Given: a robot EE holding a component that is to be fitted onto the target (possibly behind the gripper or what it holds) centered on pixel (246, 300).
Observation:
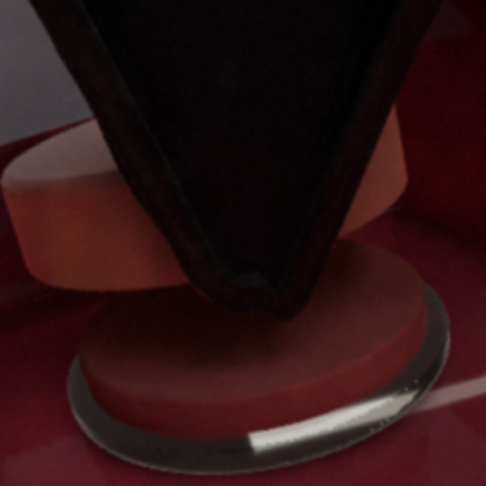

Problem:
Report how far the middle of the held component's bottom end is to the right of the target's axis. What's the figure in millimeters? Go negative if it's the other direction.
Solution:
-1.7

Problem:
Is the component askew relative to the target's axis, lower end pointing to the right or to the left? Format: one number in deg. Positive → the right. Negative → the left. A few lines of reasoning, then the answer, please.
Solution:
Lower end at [212, 204]
10 mm back along its center line: [196, 138]
If it were straight, that would be at [197, 138]
The difference has a component of 1.2 px to the left
At about 7.17 px/mm, that's 1.2 / 7.17 = 0.2 mm
Its top leans asin(0.2 / 10) = 1° that way, so its lower end points to the right
Final answer: 1

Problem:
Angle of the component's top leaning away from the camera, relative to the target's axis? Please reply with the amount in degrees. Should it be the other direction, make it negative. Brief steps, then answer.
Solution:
If it were straight, the component would be seen about 74° from end-on
It's seen about 74° from end-on
Its top leans 74 - 74 = 0°
Final answer: 0

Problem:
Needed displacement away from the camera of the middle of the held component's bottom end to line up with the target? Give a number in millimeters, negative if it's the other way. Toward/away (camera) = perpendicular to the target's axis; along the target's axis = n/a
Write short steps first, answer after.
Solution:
Lower end at [212, 204], target at [246, 300]
Gap along the axis ≈ 11.5 mm
Pushed straight on, it lands at [229, 276]
Its miss has a component of 26.4 px further from the camera
Scale that way ≈ 2.69 px/mm
Offset = 26.4 / 2.69 = 9.8 mm
Final answer: -9.8
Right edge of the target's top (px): [416, 265]
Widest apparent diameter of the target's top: 354 px
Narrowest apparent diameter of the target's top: 147 px
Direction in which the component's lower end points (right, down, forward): [0.23, 0.84, 0.49]
